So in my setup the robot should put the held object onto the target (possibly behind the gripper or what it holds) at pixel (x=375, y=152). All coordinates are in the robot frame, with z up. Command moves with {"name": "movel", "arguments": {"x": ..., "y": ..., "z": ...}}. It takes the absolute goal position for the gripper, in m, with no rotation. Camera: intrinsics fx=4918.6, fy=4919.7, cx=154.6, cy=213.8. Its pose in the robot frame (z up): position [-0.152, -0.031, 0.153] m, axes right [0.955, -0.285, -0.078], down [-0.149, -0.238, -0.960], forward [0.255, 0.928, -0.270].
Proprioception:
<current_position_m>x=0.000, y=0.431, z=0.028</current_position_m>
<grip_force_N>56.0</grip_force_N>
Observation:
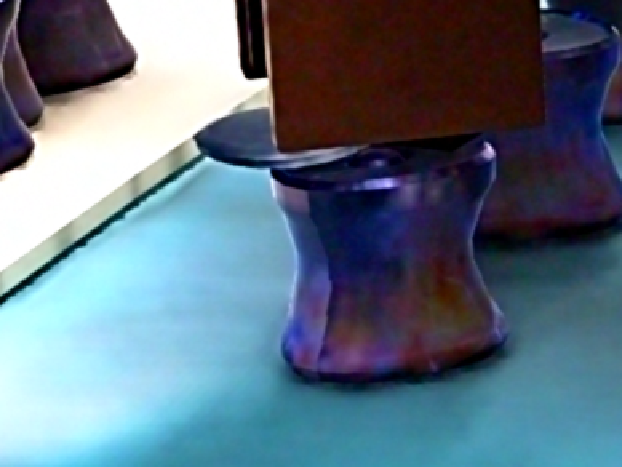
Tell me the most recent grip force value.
56.0 N

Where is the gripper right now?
x=0.000, y=0.431, z=0.028

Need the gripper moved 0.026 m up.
{"name": "movel", "arguments": {"x": 0.000, "y": 0.431, "z": 0.054}}
